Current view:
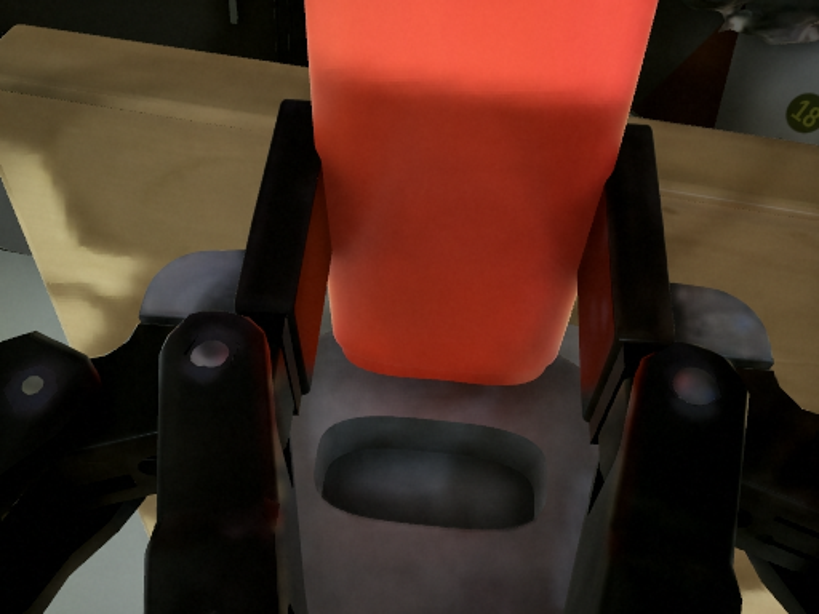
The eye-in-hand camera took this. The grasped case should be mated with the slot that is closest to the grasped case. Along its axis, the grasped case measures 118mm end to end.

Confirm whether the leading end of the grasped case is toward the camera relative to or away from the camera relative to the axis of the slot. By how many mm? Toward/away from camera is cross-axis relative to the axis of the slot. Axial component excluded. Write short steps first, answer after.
Leading end at (444, 340), slot at (430, 470)
Gap along the axis ≈ 7.7 mm
Pushed straight in, it lands at (443, 359)
Its miss has a component of 112.1 px away from the camera
Scale that way ≈ 4.75 px/mm
Offset = 112.1 / 4.75 = 23.6 mm
Answer: 23.6 mm away
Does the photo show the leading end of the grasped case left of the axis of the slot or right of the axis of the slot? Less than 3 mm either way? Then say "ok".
ok
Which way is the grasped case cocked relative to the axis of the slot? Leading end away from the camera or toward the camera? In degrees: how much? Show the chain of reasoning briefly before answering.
Leading end at (444, 340)
50 mm back along its center line: (461, 169)
If it were straight, that would be at (462, 172)
The difference has a component of 2.6 px away from the camera
At about 5.45 px/mm, that's 2.6 / 5.45 = 0.5 mm
Its rear end leans asin(0.5 / 50) = 1° that way, so its leading end points toward the camera
Answer: 1° toward
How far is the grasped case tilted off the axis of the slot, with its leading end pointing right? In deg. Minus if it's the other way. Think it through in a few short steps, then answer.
Leading end at (444, 340)
50 mm back along its center line: (461, 169)
If it were straight, that would be at (462, 172)
The difference has a component of 1.7 px left
At about 7.06 px/mm, that's 1.7 / 7.06 = 0.2 mm
Its rear end leans asin(0.2 / 50) = 0° that way
Answer: 0
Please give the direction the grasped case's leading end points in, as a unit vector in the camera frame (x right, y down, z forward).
[-0.01, 0.52, 0.85]
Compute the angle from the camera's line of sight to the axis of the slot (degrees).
20
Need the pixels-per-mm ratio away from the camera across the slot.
5.1
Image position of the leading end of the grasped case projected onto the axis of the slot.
(432, 456)
